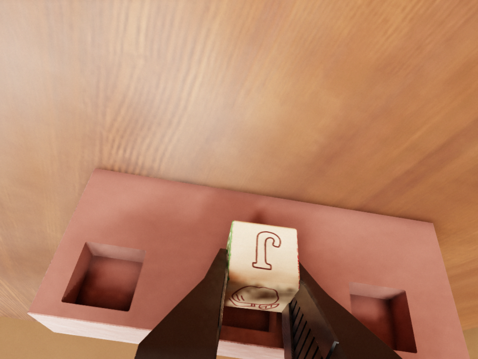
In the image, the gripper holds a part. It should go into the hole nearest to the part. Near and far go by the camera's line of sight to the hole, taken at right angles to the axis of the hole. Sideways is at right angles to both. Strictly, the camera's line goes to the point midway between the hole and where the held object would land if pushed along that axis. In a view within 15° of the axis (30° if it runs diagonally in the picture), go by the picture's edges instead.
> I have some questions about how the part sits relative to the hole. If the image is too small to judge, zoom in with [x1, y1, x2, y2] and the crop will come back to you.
[150, 169, 340, 359]
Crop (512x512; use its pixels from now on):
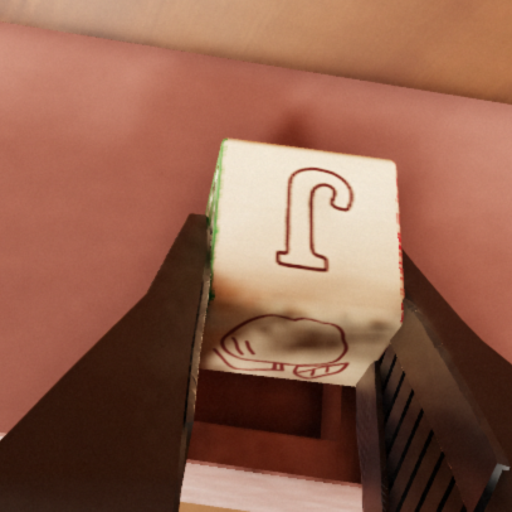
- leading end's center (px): [277, 299]
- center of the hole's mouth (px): [259, 340]
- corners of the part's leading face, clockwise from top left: [203, 217], [356, 237], [360, 390], [188, 370]
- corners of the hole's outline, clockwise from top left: [187, 249], [345, 273], [339, 442], [162, 416]
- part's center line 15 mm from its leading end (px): [293, 262]
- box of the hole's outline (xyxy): [162, 249, 345, 442]
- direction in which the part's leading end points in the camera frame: [-0.14, 0.64, 0.75]
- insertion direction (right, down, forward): [-0.13, 0.58, 0.80]
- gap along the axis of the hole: 0.38 cm
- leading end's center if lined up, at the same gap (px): [262, 334]
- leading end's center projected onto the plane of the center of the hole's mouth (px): [274, 306]

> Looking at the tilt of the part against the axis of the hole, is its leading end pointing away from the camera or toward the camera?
toward

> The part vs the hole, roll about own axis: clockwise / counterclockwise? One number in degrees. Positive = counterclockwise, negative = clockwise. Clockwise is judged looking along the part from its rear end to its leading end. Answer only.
2

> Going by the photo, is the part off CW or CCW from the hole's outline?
It's off 2° CCW.

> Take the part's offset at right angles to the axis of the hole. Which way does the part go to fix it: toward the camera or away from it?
Toward the camera, 7.1 mm.

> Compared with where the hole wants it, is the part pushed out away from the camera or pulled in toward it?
Pushed out

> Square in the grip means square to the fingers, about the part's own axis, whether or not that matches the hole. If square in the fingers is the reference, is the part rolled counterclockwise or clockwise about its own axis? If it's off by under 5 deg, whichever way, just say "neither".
neither

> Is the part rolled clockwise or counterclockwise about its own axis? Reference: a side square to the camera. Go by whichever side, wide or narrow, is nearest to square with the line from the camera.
counterclockwise
